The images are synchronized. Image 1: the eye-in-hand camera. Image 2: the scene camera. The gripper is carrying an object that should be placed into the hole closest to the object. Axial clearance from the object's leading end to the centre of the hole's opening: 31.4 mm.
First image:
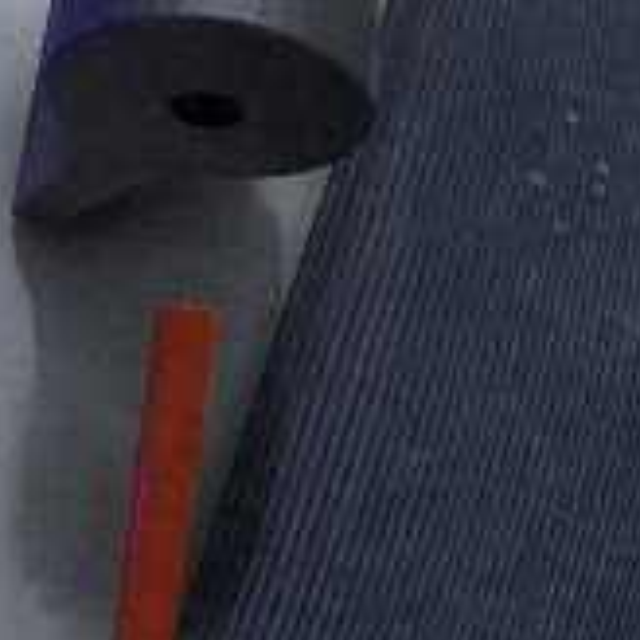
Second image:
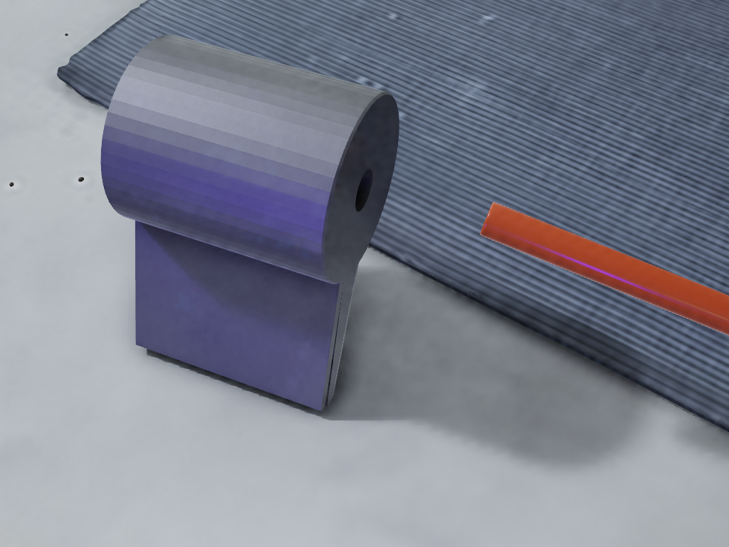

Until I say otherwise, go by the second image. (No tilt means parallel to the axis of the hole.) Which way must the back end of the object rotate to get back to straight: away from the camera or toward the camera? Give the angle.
Toward the camera, 7°
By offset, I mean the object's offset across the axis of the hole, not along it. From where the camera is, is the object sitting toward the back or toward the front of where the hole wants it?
front
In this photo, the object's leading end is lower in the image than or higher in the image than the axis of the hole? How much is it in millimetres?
higher, 2 mm
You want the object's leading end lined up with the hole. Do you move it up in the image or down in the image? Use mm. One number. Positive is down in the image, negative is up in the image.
+2
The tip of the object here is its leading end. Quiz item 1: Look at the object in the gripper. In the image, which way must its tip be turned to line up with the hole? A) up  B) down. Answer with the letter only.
B
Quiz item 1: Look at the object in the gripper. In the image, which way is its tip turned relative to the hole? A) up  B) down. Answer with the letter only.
A
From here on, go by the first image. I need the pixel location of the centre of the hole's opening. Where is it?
(207, 110)
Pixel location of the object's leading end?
(186, 307)
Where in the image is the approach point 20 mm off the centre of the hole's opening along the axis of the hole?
(192, 235)
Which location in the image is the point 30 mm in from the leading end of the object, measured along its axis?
(156, 528)
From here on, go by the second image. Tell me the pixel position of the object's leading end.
(486, 218)
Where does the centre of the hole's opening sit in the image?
(364, 190)
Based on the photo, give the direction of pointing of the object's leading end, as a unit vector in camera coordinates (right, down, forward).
[-0.92, -0.38, 0.12]
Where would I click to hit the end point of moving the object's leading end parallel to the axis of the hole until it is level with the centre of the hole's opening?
(364, 182)
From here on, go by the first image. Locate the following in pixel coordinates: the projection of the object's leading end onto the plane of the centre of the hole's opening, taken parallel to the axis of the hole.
(210, 103)
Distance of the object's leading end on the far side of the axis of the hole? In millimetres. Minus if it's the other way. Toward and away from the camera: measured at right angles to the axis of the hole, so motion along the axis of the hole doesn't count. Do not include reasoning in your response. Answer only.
-3
